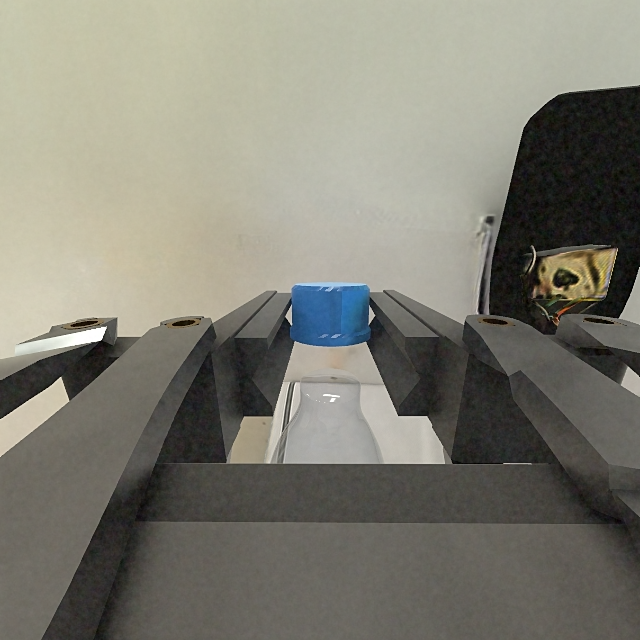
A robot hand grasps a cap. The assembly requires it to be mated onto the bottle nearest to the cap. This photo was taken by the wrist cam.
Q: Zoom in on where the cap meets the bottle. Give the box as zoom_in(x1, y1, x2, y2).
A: zoom_in(210, 190, 420, 400)
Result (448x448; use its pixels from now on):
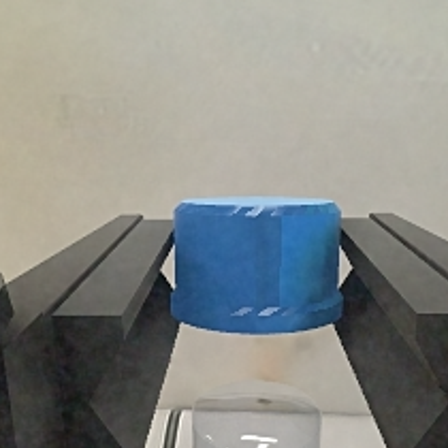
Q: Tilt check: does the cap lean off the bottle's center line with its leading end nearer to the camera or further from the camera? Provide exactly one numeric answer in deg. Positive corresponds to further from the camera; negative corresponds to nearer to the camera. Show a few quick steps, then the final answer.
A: Leading end at (256,309)
20 mm back along its center line: (256,205)
If it were straight, that would be at (258,207)
The difference has a component of 2.5 px further from the camera
At about 1.04 px/mm, that's 2.5 / 1.04 = 2.4 mm
Its tail end leans asin(2.4 / 20) = 7° that way, so its leading end points nearer to the camera
=> -7
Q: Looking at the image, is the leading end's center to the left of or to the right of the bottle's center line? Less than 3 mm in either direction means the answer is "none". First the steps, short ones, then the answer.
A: Leading end at (256,309), bottle at (256,411)
Gap along the axis ≈ 20.9 mm
Pushed straight on, it lands at (254,403)
Its miss has a component of 2.5 px to the left
Scale that way ≈ 4.92 px/mm
Offset = 2.5 / 4.92 = 0.5 mm
=> none
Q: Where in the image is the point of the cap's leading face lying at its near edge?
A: (255,334)
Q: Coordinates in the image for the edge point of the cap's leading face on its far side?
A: (256,290)
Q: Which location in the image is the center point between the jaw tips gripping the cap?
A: (255,269)
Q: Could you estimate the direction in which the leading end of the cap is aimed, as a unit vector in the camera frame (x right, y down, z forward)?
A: [0.00, 0.98, 0.20]
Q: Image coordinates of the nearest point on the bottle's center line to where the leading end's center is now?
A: (258,315)
